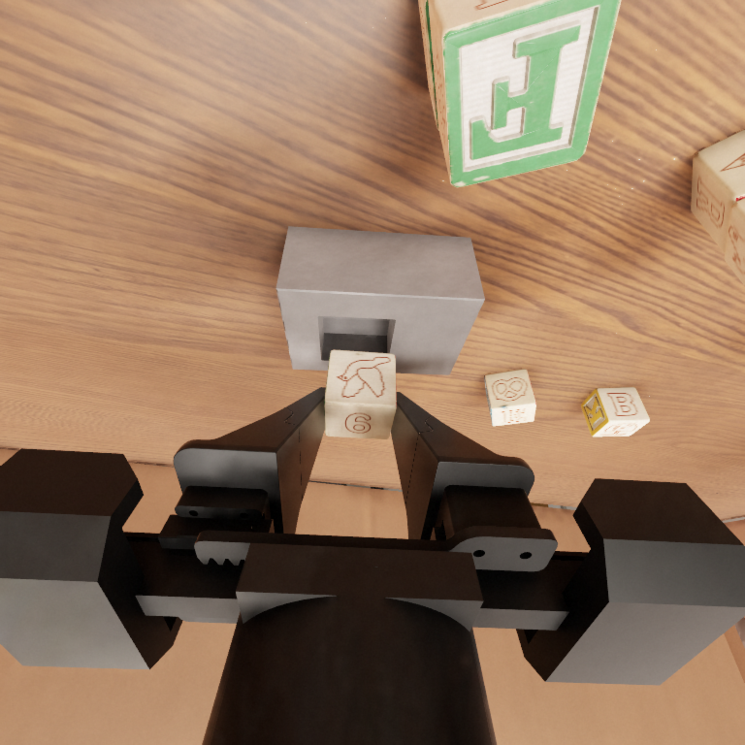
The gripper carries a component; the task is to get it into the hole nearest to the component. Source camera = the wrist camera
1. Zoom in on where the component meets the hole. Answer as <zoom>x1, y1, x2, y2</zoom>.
<zoom>280, 300, 470, 490</zoom>
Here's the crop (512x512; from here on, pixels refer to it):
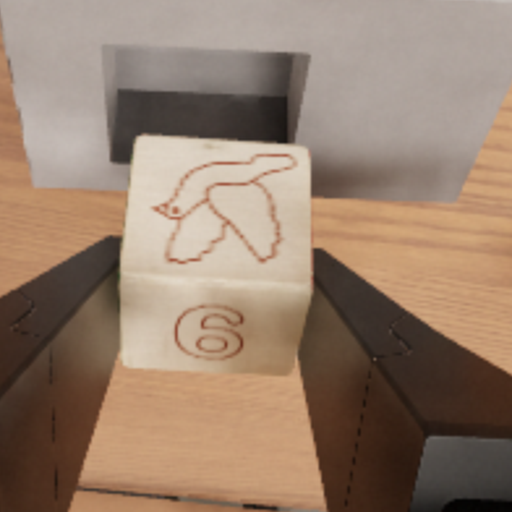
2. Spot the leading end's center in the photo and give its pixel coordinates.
(218,189)
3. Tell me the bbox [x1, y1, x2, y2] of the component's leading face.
[134, 130, 310, 241]
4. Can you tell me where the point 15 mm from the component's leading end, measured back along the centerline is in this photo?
(214,257)
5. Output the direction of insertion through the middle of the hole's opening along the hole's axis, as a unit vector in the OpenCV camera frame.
[0.00, -0.84, 0.54]
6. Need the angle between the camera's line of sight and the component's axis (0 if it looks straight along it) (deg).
52
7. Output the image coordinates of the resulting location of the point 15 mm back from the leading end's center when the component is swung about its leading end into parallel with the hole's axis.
(216,261)
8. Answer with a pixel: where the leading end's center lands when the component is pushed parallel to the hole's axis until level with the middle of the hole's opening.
(218,156)
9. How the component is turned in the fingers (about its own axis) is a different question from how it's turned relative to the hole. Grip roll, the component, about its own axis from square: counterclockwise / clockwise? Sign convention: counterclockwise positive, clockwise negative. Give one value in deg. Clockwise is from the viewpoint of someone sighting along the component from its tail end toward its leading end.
-1
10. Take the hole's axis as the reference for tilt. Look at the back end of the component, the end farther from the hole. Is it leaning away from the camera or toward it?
Toward it
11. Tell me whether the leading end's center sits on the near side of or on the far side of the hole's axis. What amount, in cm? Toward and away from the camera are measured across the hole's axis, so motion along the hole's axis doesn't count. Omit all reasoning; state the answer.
1.3 cm to the far side
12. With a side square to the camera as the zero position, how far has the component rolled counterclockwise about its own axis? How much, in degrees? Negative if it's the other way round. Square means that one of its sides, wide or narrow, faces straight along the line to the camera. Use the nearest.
-1
